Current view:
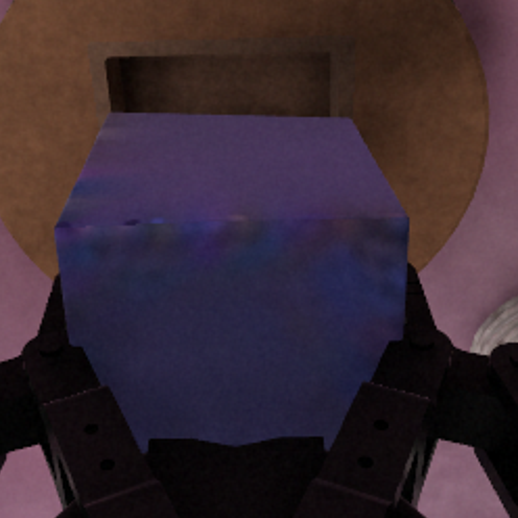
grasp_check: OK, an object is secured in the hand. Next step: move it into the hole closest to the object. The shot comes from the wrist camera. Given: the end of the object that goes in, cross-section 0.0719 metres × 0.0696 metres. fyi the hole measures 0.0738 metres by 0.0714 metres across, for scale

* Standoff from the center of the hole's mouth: 33.8 mm
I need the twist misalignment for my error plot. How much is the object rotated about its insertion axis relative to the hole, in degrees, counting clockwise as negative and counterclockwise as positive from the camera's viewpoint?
-2.8°
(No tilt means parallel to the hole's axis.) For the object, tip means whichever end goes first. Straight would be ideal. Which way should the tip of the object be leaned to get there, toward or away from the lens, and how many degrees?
Toward the lens, 14.5°
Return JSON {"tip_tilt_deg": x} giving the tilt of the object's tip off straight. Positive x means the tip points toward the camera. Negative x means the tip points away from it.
{"tip_tilt_deg": -14.5}
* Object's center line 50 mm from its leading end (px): [230, 317]
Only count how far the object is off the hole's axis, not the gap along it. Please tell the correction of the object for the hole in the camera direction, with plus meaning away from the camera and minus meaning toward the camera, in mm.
-4.0 mm
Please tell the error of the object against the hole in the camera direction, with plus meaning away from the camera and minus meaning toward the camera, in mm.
+4.0 mm
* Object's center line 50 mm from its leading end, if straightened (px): [229, 359]
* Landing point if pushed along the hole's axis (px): [230, 172]
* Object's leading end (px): [230, 235]
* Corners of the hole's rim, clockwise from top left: [104, 57], [348, 50], [334, 251], [128, 255]
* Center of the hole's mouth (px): [228, 162]
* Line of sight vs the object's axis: 22.3 degrees
